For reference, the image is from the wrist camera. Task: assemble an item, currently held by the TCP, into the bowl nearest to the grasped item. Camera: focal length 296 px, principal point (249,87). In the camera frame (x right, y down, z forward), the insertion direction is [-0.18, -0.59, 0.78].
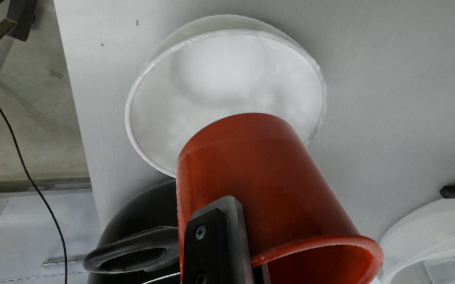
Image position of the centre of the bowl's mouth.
(232,122)
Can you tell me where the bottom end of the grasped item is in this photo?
(239,159)
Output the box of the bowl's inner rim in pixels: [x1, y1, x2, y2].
[130, 35, 323, 182]
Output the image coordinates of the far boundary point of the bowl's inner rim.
(243,179)
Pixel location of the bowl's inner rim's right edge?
(324,103)
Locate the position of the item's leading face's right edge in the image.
(296,142)
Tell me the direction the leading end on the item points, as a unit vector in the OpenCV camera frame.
[-0.27, -0.56, 0.79]
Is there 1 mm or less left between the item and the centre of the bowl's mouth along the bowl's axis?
No
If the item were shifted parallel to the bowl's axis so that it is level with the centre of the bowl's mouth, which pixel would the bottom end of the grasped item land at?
(234,136)
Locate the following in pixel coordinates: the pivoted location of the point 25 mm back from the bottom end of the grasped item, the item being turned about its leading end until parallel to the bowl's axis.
(246,193)
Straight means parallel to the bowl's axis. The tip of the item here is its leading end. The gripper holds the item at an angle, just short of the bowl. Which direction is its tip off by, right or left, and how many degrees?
Left, 5 degrees
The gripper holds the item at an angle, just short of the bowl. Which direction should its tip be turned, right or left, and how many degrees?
Right, 5 degrees
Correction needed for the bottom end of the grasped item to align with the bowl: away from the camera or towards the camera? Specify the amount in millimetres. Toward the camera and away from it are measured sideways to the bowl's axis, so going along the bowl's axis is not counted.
13.4 mm towards
